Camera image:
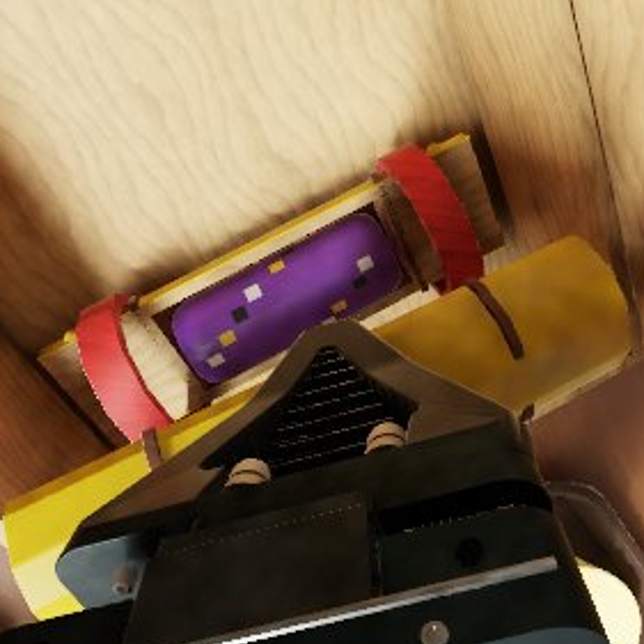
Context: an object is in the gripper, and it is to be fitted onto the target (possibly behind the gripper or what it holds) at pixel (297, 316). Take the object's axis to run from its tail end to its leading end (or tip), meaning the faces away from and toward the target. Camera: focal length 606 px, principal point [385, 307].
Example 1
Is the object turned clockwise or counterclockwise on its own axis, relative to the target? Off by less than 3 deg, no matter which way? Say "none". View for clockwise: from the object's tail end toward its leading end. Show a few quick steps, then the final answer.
Across its leading end, its midline runs from [57, 560] to [579, 298]
Matched to the target, that would run from [79, 582] to [574, 272]
So it's rolled about 7° clockwise
=> Clockwise
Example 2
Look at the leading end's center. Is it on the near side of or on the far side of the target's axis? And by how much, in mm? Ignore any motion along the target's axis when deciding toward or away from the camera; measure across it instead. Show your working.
Leading end at [344, 416], target at [297, 316]
Gap along the axis ≈ 40.1 mm
Pushed straight on, it lands at [315, 344]
Its miss has a component of 32.5 px to the far side
Scale that way ≈ 2.8 px/mm
Offset = 32.5 / 2.8 = 11.6 mm
=> Far side, 11.6 mm
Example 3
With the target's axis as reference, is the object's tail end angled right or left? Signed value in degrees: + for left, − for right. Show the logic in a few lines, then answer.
Leading end at [344, 416]
10 mm back along its center line: [358, 438]
If it were straight, that would be at [354, 439]
The difference has a component of 4.1 px right
At about 4.08 px/mm, that's 4.1 / 4.08 = 1.0 mm
Its tail end leans asin(1.0 / 10) = 6° that way, so its leading end points left
=> -6
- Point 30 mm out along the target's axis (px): [316, 364]
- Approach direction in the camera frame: [-0.29, -0.42, 0.86]
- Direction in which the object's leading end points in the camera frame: [-0.39, -0.40, 0.83]
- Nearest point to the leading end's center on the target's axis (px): [323, 384]
